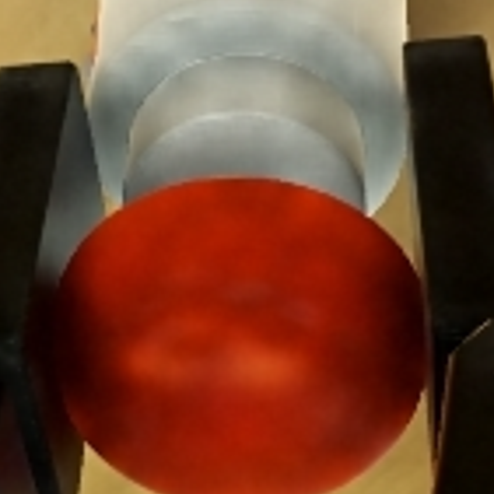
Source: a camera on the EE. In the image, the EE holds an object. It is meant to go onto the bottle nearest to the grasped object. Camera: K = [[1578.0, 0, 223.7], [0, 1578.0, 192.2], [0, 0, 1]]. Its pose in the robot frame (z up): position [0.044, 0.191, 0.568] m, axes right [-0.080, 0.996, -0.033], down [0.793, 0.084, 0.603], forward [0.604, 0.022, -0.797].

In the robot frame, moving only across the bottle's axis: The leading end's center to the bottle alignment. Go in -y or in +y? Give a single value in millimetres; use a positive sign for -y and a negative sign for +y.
0.0
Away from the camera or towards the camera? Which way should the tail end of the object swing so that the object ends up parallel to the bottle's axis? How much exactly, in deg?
towards, 1 degree
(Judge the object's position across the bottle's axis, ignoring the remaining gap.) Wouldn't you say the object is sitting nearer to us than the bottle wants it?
Yes
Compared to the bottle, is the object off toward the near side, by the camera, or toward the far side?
Toward the near side, 2.4 mm.
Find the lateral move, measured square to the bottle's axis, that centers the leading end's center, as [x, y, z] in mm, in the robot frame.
[2.4, 0.0, 0.0]
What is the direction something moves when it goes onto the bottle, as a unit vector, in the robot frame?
[0.00, 0.00, -1.00]
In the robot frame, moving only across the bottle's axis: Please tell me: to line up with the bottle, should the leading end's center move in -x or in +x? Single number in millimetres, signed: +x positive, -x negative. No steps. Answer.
2.4
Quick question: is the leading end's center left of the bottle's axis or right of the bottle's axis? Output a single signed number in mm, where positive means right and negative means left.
0.1
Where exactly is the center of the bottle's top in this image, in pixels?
(243, 217)
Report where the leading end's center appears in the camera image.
(240, 319)
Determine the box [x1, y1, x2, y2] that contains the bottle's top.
[122, 116, 365, 308]
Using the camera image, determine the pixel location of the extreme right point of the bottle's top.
(367, 221)
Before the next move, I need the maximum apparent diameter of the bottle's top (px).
243 px
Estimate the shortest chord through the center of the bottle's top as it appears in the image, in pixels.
191 px
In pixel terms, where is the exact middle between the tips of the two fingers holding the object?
(247, 138)
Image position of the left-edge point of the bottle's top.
(119, 212)
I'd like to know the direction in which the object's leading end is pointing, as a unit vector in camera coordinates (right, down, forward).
[0.04, -0.62, 0.79]
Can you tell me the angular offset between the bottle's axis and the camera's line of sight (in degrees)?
38 degrees
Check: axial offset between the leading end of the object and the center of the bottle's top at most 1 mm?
no
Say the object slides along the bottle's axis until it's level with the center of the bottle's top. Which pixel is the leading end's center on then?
(245, 195)
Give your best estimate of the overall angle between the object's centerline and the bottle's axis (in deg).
1 degree
